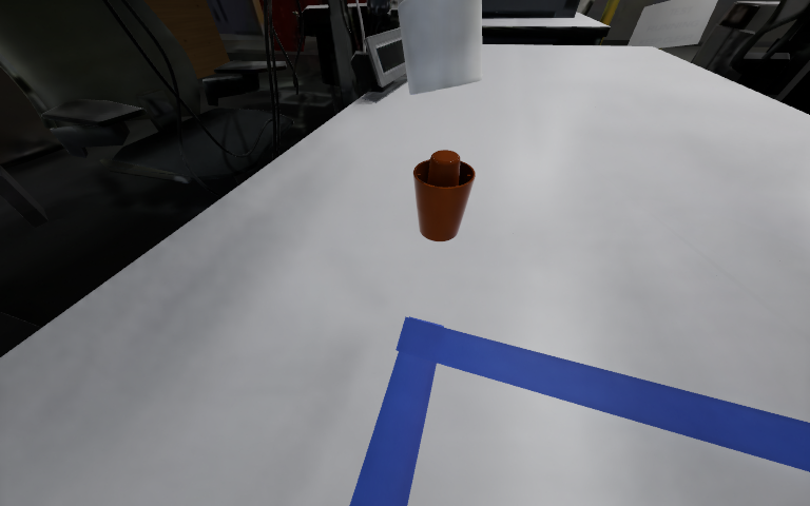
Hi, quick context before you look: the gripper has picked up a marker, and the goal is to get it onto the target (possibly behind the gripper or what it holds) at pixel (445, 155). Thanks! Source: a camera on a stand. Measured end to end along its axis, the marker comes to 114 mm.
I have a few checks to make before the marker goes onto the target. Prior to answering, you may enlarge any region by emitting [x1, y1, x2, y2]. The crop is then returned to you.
[320, 0, 530, 210]
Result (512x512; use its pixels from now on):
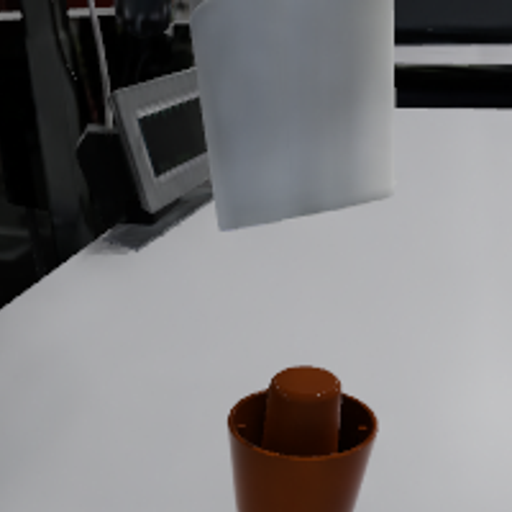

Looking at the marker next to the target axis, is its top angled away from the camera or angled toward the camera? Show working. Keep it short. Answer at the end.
If it were straight, the marker would be seen about 77° from end-on
It's seen about 89° from end-on
Its top leans 89 - 77 = 12° away from the camera, so its bottom points toward the camera
Final answer: Away

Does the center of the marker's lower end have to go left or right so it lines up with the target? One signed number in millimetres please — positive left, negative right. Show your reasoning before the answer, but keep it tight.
Bottom at (304, 214), target at (306, 379)
Gap along the axis ≈ 17.2 mm
Pushed straight on, it lands at (291, 379)
Its miss has a component of 14.1 px left
Scale that way ≈ 8.29 px/mm
Offset = 14.1 / 8.29 = 1.7 mm
Final answer: -1.7
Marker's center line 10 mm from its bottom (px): (295, 88)
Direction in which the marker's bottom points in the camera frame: [0.17, 0.83, 0.54]
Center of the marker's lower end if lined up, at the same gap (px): (321, 214)
